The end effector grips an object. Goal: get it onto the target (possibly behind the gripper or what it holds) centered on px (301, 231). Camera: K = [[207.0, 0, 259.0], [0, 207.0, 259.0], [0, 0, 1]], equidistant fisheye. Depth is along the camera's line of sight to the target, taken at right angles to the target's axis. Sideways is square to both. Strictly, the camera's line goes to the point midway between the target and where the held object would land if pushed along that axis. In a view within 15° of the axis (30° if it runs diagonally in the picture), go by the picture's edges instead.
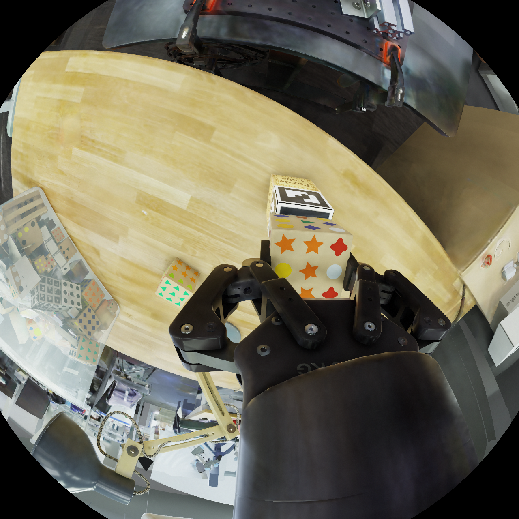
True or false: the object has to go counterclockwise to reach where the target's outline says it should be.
False.
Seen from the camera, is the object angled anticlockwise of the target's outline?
Yes
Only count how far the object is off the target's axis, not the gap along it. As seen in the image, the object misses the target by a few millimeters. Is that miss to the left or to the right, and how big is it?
To the left, 7 mm
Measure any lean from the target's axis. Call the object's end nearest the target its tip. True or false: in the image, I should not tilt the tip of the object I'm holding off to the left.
True
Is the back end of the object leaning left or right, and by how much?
Right, 4°
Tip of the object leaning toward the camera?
No
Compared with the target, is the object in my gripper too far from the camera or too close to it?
It's too far from the camera.
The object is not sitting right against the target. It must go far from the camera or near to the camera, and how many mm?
Near to the camera, by 7 mm.
